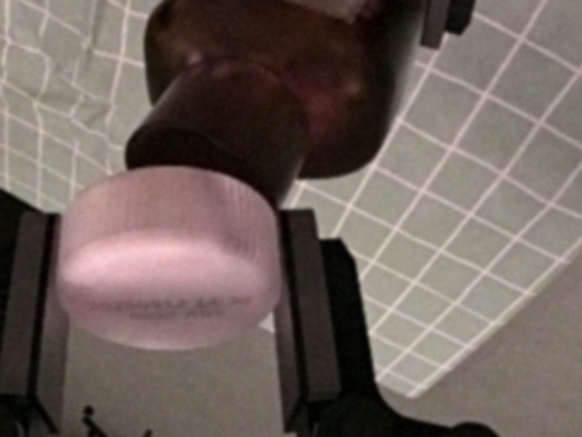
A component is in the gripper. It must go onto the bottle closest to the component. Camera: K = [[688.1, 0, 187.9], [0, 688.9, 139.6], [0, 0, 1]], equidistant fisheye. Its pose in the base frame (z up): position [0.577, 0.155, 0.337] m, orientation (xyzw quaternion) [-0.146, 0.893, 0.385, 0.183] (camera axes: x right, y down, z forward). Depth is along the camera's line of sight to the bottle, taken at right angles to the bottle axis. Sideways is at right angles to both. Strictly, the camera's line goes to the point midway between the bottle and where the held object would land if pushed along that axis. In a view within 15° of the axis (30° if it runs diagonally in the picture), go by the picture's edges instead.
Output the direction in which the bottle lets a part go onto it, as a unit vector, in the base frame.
[0.00, 0.00, -1.00]
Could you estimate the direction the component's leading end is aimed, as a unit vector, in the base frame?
[0.46, 0.00, -0.89]
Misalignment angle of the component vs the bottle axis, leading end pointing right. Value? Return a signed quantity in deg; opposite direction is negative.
-26
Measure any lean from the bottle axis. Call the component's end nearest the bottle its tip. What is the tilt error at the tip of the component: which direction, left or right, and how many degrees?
Left, 26°
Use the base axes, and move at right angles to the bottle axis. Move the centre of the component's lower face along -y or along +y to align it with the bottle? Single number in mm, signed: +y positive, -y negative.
0
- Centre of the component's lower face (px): (168, 233)
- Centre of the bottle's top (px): (197, 187)
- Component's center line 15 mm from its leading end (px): (168, 301)
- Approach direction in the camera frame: [0.44, -0.63, 0.64]
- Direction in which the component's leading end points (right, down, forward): [-0.02, -0.75, 0.66]
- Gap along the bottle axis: 13 mm
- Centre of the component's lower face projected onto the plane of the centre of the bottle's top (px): (198, 186)
